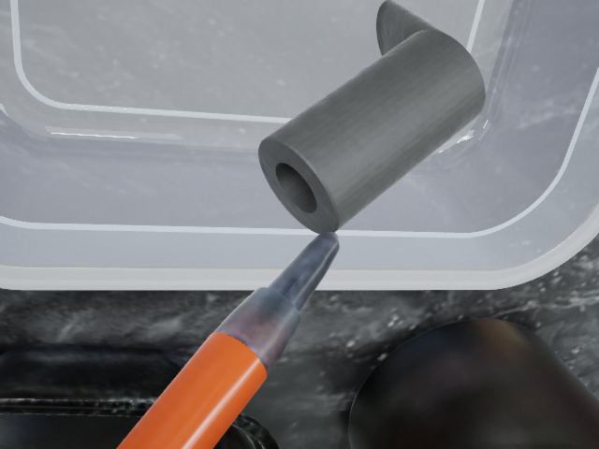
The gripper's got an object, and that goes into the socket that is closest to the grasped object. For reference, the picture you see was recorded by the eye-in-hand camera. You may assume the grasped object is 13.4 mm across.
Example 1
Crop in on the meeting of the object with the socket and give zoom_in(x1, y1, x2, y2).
zoom_in(120, 99, 470, 449)
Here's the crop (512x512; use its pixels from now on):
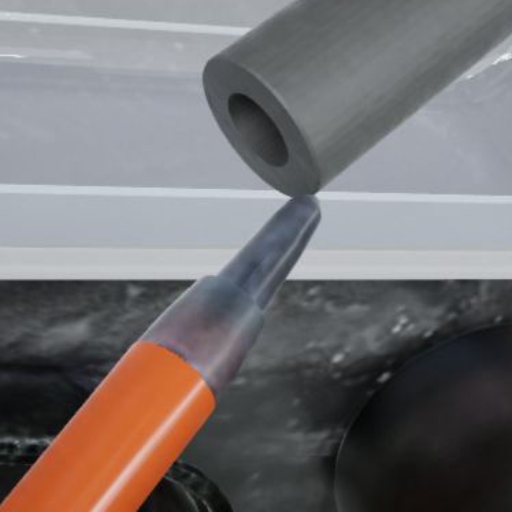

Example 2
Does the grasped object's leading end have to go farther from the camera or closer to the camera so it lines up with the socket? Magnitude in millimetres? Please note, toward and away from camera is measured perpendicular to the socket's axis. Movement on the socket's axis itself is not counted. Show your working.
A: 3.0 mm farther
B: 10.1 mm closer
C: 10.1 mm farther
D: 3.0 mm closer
Leading end at [314, 199], socket at [257, 130]
Gap along the axis ≈ 3.9 mm
Pushed straight in, it lands at [332, 184]
Its miss has a component of 25.6 px closer to the camera
Scale that way ≈ 2.54 px/mm
Offset = 25.6 / 2.54 = 10.1 mm
Answer: C

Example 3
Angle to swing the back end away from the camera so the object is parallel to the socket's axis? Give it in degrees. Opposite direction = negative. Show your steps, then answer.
If it were straight, the object would be seen about 67° from end-on
It's seen about 54° from end-on
Its back end leans 67 - 54 = 13° closer to the camera, so its leading end points farther from the camera
Answer: +13

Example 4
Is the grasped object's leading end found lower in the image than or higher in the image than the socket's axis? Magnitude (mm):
lower, 13.9 mm

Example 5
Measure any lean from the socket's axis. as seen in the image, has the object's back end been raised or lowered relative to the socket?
it's been lowered.
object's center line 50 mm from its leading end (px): [105, 462]
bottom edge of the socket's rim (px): [285, 165]
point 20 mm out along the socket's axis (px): [162, 202]
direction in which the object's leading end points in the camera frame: [0.53, -0.63, 0.57]
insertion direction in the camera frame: [0.73, -0.58, 0.36]
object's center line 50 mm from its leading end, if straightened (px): [42, 419]
